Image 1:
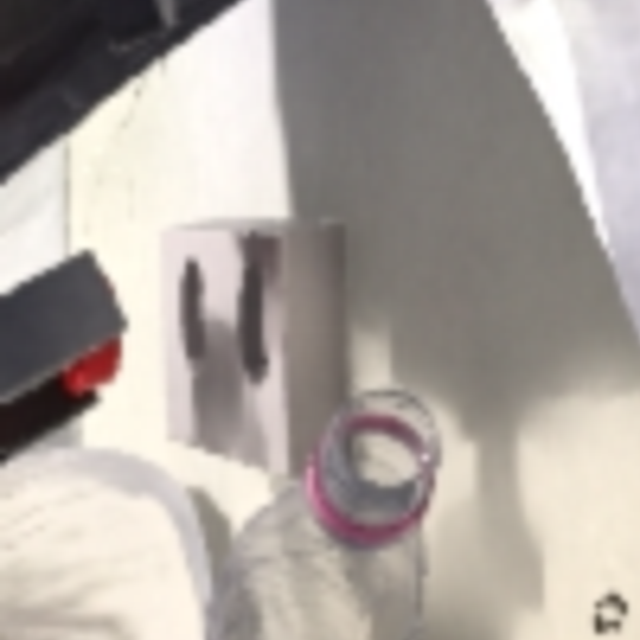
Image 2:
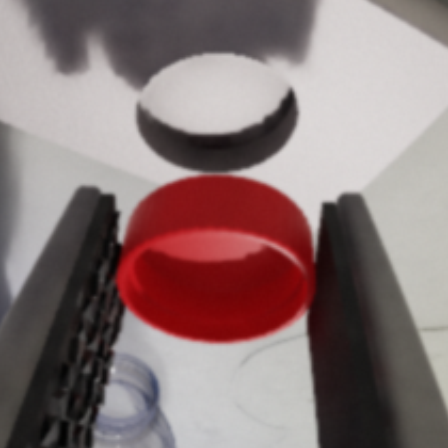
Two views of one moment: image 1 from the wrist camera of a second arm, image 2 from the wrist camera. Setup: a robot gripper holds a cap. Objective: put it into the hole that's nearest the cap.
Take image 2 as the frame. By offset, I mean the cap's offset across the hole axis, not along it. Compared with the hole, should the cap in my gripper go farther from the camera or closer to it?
It should go closer to the camera.
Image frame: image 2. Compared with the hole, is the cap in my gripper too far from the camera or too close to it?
It's too far from the camera.
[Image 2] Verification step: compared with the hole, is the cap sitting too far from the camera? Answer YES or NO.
YES
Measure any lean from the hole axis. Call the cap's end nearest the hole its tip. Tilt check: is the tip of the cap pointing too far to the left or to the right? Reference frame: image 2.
right
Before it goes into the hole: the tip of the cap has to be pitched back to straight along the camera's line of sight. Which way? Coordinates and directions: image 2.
Toward the lens
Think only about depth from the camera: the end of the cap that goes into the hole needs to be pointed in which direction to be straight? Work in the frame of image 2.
Toward the camera
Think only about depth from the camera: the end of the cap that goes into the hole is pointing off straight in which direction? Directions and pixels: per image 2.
Away from the camera
